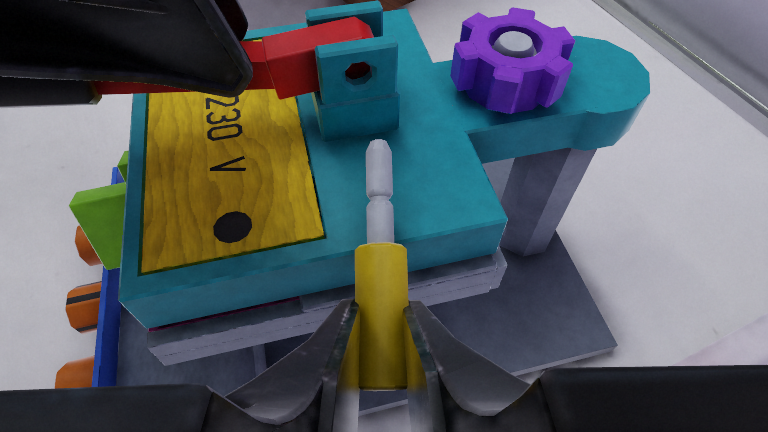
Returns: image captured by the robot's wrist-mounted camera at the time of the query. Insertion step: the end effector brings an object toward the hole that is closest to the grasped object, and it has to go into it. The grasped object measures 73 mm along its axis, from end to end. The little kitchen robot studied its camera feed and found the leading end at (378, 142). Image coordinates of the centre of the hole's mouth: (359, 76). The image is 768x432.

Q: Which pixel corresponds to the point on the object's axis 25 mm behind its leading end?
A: (380, 219)
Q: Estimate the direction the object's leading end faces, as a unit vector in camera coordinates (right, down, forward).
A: [-0.02, -0.97, 0.25]
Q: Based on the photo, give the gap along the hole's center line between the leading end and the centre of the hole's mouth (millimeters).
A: 33.1
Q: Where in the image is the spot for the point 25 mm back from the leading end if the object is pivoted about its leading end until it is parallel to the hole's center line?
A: (397, 204)
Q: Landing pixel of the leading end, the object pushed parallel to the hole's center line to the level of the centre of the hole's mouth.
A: (357, 74)
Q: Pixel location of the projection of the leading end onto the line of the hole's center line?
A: (380, 143)
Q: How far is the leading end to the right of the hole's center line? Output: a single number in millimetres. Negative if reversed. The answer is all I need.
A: -0.5
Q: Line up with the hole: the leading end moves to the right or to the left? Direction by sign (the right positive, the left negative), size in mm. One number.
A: 0.5
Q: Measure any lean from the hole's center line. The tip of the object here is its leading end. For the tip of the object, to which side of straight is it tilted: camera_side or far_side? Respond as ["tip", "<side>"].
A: ["tip", "camera_side"]
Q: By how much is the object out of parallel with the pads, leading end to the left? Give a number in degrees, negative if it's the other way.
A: 0
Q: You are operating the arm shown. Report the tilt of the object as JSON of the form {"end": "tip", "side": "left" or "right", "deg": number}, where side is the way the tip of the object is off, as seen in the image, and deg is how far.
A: {"end": "tip", "side": "right", "deg": 15}
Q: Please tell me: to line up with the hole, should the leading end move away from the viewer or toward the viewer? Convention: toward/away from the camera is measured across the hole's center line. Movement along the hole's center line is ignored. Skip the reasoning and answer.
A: Away
